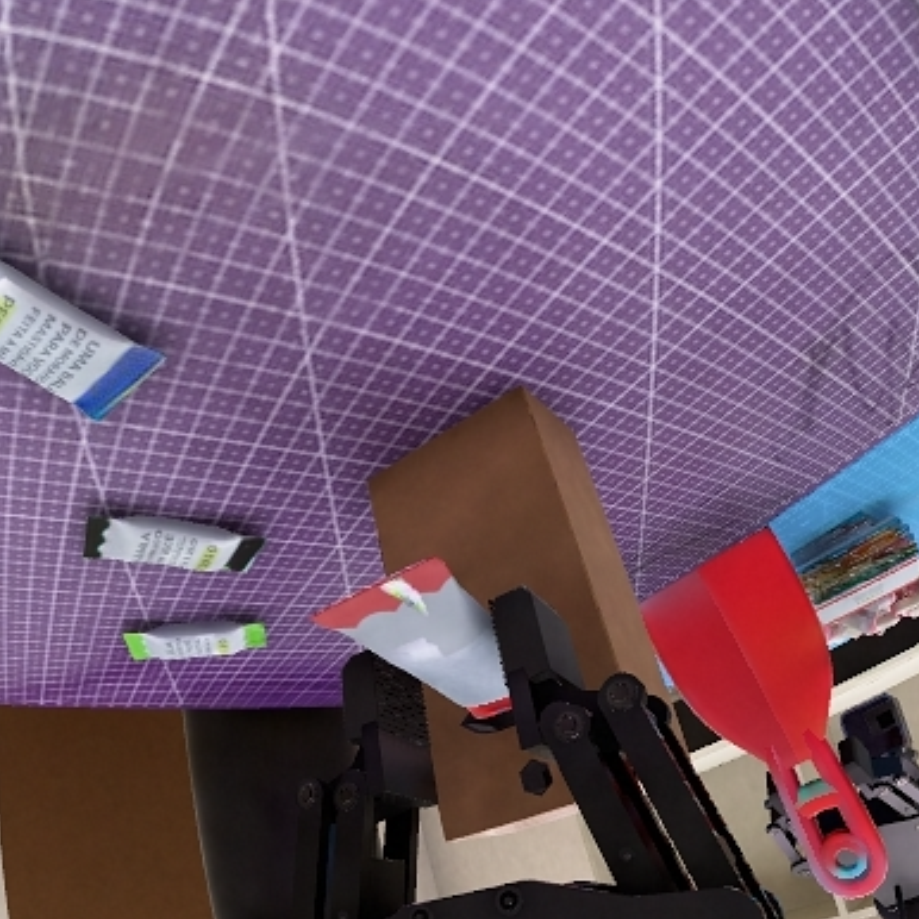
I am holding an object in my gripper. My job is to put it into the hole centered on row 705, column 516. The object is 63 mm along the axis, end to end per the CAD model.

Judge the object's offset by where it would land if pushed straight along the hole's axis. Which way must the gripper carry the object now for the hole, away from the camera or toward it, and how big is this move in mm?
Away from the camera, 8 mm.

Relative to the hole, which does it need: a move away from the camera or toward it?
away
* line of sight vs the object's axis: 32 degrees

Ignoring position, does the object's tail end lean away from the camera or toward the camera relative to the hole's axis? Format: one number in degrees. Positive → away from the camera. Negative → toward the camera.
0
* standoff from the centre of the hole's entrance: 8 mm
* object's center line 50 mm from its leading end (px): (409, 617)
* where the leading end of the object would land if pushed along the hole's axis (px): (542, 703)

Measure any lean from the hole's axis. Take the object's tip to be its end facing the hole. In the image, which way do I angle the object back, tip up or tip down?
Tip up

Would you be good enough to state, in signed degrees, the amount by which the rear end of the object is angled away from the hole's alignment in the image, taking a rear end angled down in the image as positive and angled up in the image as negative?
-13°
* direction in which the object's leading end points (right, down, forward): [0.47, 0.47, 0.75]
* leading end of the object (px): (528, 701)
